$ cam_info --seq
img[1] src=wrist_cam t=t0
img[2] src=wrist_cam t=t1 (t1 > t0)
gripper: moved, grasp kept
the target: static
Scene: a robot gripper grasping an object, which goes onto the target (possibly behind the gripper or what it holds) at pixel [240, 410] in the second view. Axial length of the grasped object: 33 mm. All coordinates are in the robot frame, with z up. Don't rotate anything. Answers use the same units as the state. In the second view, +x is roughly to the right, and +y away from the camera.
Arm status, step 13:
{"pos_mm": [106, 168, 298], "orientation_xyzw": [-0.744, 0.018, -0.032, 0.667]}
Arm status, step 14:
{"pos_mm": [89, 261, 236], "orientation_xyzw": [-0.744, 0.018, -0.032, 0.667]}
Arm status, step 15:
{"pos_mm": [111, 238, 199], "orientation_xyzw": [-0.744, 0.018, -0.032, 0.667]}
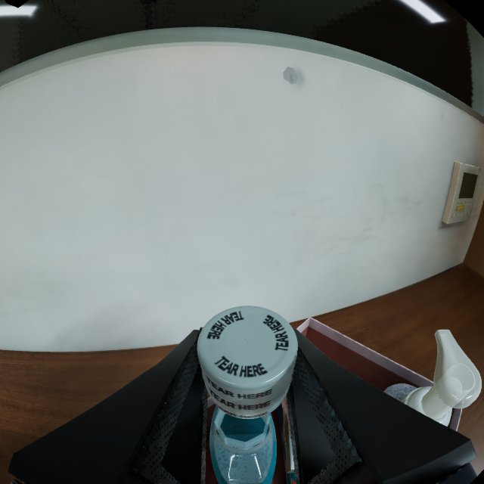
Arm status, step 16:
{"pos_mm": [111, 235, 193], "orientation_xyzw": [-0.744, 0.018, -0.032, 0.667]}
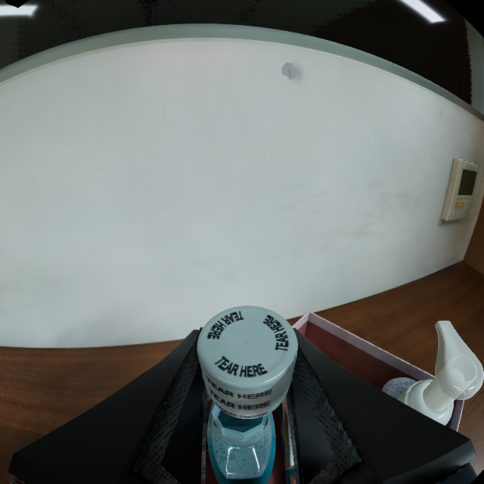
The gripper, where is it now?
[111, 235, 193]
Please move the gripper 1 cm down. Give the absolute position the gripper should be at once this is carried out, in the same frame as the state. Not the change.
[111, 235, 183]
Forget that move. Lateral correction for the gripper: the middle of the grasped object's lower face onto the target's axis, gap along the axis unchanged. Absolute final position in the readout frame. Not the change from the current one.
[108, 232, 193]
